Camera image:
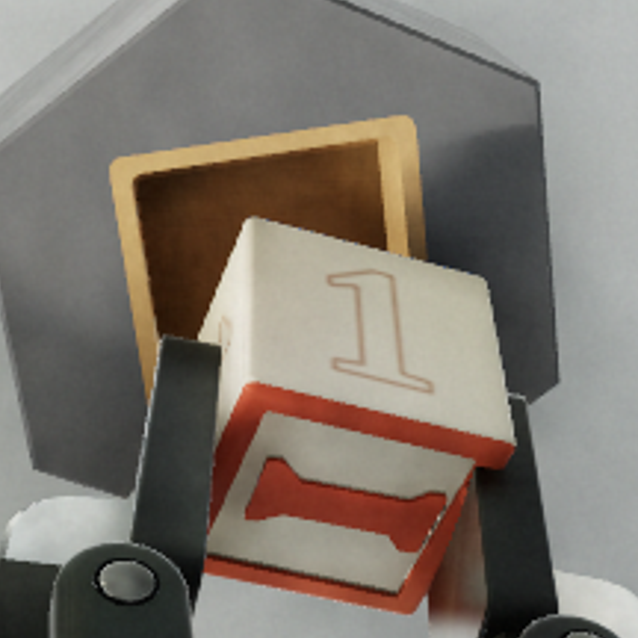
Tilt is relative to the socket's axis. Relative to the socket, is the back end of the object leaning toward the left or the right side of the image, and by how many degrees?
Toward the left side, 11.7 degrees

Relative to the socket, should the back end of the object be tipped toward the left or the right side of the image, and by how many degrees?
Toward the right side, 11.7 degrees

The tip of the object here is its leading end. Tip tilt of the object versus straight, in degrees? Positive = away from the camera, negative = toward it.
-17.5°

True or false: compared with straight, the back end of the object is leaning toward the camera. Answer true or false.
false

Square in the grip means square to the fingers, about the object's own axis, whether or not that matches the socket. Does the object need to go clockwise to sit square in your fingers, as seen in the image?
No

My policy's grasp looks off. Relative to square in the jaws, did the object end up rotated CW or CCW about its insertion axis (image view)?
CW

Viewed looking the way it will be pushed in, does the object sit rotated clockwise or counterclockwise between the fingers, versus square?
clockwise

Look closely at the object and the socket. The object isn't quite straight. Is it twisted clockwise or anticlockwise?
clockwise

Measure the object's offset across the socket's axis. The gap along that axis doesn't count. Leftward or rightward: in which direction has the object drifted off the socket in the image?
Rightward

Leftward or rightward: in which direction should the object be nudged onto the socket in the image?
Leftward

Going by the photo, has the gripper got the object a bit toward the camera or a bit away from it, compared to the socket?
A bit away from the camera, 5 mm.
